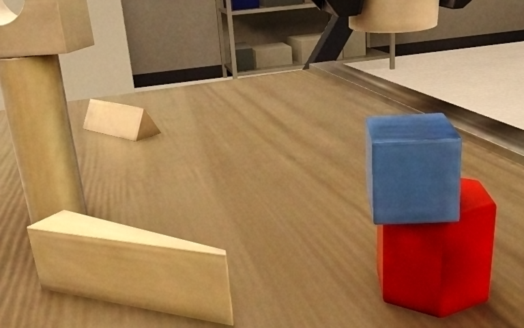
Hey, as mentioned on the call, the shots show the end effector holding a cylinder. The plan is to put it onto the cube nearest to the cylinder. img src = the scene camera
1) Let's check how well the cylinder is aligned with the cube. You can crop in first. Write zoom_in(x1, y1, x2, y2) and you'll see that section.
zoom_in(280, 0, 500, 220)
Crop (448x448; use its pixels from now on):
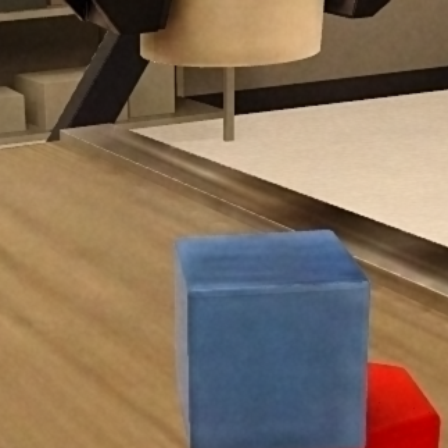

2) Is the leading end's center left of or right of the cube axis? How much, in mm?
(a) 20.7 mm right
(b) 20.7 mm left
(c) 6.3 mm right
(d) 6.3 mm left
d

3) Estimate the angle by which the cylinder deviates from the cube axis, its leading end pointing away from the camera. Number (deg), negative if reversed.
+2

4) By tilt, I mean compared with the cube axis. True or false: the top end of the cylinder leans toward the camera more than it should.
True

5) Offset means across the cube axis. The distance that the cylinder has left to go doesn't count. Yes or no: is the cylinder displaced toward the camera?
No

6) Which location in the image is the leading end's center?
(228, 51)

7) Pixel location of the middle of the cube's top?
(265, 256)

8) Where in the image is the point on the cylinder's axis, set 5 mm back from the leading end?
(229, 20)

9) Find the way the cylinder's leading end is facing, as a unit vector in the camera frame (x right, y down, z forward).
[0.06, 0.92, 0.38]

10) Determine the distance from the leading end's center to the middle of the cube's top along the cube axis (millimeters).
31.7 mm

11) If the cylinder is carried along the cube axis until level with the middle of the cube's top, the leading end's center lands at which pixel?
(227, 237)

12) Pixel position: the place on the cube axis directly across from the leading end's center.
(268, 58)
